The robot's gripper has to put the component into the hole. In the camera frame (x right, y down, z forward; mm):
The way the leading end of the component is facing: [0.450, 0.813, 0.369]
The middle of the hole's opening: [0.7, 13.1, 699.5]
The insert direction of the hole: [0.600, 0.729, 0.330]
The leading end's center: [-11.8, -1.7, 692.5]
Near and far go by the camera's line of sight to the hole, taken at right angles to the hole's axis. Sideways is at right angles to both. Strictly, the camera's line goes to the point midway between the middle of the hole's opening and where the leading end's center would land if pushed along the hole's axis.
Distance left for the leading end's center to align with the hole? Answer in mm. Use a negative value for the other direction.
-0.3
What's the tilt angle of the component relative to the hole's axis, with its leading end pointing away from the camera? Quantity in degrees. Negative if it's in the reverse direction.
3
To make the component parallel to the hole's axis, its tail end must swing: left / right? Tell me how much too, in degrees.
Left, 10°
